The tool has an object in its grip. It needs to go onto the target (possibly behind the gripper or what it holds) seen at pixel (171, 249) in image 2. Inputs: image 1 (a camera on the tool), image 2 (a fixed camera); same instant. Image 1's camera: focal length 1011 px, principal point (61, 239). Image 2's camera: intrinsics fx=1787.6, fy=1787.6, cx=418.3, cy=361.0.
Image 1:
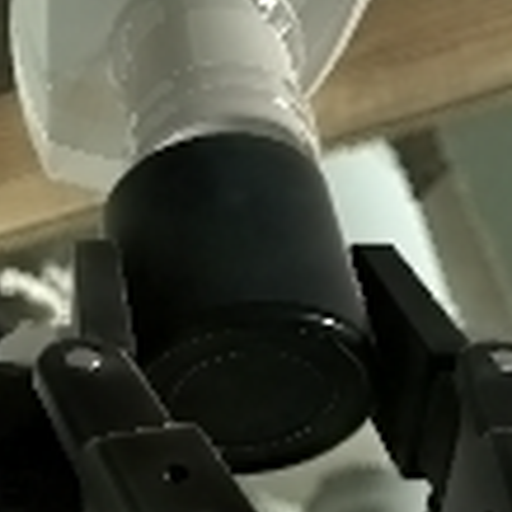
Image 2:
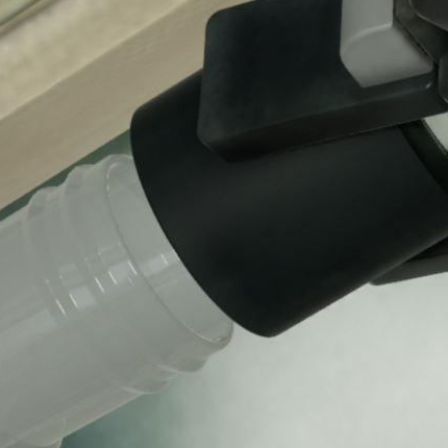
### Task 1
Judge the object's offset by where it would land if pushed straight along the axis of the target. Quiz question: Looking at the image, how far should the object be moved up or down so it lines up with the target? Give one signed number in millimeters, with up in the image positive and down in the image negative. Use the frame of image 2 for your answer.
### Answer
-1 mm
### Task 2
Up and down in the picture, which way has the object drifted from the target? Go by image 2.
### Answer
Up
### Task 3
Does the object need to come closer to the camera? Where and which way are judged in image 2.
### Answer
Yes.
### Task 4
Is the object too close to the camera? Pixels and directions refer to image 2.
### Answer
No.
